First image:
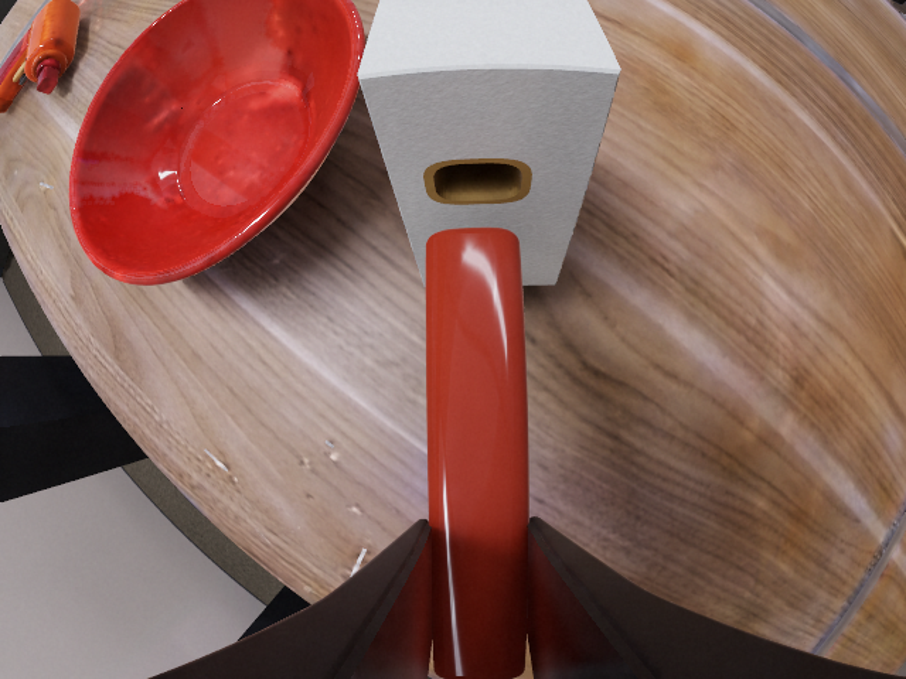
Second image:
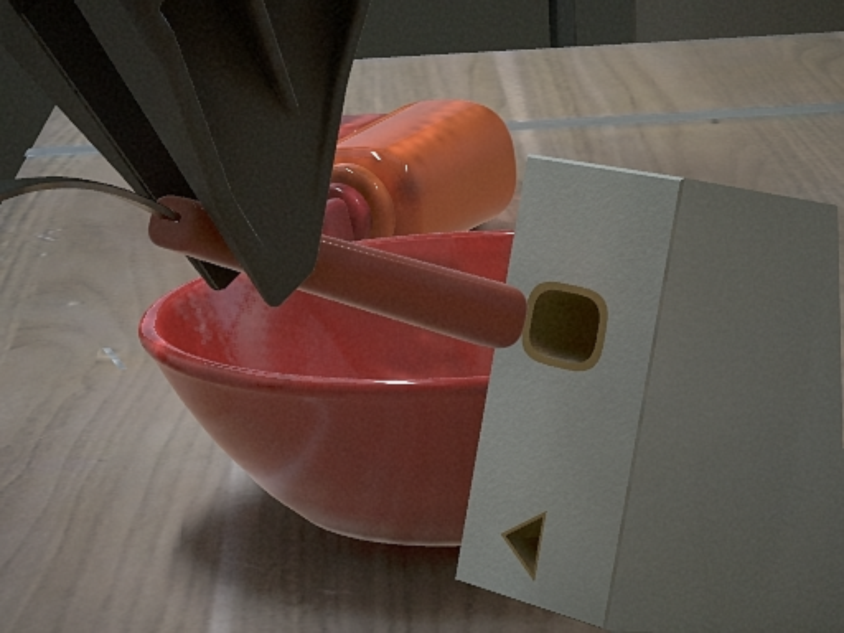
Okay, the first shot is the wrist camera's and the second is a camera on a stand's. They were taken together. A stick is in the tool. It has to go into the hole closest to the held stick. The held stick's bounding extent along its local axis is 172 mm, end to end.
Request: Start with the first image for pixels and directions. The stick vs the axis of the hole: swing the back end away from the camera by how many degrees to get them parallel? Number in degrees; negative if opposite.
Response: 6
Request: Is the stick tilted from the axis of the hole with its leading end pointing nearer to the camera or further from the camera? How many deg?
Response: 6 degrees further
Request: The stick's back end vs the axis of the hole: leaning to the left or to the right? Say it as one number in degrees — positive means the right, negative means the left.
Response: 1
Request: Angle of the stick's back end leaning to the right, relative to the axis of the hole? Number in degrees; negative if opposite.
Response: 1
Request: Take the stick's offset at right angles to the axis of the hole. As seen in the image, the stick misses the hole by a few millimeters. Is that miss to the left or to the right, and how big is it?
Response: To the left, 1.6 mm
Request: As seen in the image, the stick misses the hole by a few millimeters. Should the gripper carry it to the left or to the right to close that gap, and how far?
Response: To the right, 1.6 mm
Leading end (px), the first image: [472, 238]
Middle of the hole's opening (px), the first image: [478, 182]
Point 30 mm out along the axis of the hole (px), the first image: [481, 295]
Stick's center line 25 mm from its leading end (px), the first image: [475, 341]
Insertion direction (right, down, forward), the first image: [0.01, -0.95, 0.31]
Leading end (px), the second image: [501, 317]
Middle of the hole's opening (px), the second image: [564, 326]
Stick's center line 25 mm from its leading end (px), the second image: [411, 292]
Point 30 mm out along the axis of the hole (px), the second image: [454, 311]
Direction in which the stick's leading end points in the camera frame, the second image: [0.74, 0.20, 0.65]
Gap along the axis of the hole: 15.9 mm
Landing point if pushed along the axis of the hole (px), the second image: [559, 324]
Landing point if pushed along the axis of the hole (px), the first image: [471, 183]
